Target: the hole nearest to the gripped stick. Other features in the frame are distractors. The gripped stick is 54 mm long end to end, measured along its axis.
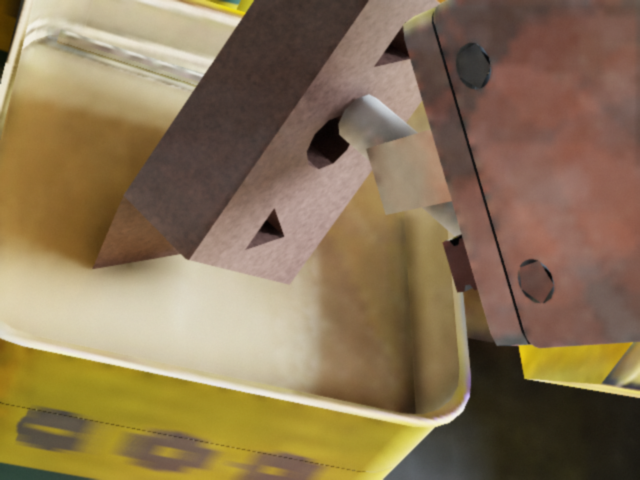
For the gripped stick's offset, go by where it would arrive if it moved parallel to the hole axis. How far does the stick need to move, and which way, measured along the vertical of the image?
8.7 mm toward the bottom
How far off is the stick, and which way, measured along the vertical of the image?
8.7 mm toward the top
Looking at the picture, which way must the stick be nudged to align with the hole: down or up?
Down
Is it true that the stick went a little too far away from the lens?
Yes
